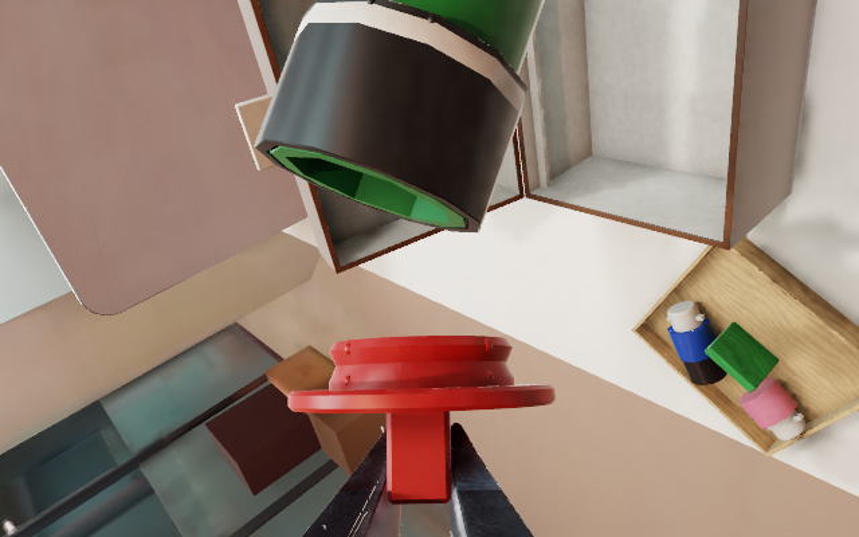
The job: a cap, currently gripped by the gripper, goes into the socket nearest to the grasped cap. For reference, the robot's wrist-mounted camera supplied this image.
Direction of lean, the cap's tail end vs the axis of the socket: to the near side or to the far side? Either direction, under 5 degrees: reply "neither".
near side

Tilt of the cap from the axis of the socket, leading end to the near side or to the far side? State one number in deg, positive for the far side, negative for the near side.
8.5

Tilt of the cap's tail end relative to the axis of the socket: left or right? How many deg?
20.2 degrees right

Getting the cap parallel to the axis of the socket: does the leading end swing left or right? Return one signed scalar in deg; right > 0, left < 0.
20.2

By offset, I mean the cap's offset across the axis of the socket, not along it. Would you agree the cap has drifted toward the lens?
Yes

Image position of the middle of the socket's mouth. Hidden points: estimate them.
[369, 191]

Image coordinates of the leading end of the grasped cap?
[420, 342]

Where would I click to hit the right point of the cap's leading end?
[510, 340]

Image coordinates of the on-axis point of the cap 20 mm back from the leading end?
[423, 433]

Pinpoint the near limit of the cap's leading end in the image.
[427, 335]

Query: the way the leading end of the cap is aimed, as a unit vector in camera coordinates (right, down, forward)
[-0.03, -0.98, 0.18]

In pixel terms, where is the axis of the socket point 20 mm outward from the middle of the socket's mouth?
[343, 263]

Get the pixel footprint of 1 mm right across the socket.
3.9

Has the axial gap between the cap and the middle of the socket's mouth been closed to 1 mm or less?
no

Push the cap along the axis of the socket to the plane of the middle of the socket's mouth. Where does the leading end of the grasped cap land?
[466, 212]

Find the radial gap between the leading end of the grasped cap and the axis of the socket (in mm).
30.9
